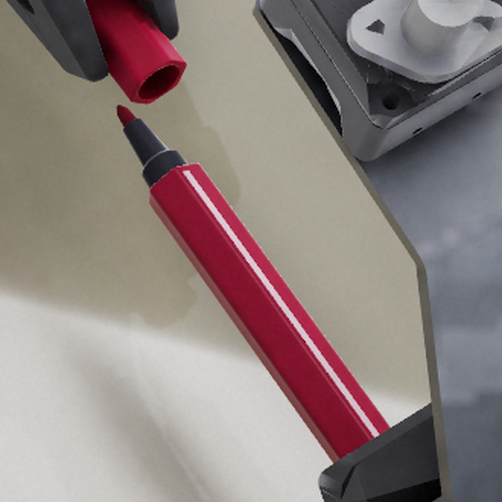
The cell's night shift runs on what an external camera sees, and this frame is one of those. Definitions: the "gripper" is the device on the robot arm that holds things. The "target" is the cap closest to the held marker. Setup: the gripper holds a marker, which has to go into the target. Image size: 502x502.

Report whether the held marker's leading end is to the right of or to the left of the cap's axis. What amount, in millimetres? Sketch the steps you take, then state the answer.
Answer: Leading end at (117,105), cap at (159,82)
Gap along the axis ≈ 1.4 mm
Pushed straight in, it lands at (113,99)
Its miss has a component of 46.5 px left
Scale that way ≈ 5.93 px/mm
Offset = 46.5 / 5.93 = 7.8 mm
Final answer: left, 7.8 mm
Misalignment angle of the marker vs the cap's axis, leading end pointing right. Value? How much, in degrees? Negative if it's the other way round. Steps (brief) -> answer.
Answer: Leading end at (117,105)
50 mm back along its center line: (281,333)
If it were straight, that would be at (285,329)
The difference has a component of 5.2 px left
At about 6.24 px/mm, that's 5.2 / 6.24 = 0.8 mm
Its tail end leans asin(0.8 / 50) = 1° that way, so its leading end points right
Final answer: 1
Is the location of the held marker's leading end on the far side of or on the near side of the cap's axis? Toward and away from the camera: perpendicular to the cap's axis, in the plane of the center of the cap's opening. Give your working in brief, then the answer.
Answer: Leading end at (117,105), cap at (159,82)
Gap along the axis ≈ 1.4 mm
Pushed straight in, it lands at (113,99)
Its miss has a component of 14.9 px to the near side
Scale that way ≈ 2.59 px/mm
Offset = 14.9 / 2.59 = 5.8 mm
Final answer: near side
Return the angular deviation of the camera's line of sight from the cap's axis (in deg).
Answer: 64°
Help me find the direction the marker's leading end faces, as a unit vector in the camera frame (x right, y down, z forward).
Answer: [-0.55, -0.70, 0.46]
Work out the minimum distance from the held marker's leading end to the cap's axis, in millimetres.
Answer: 9.7 mm
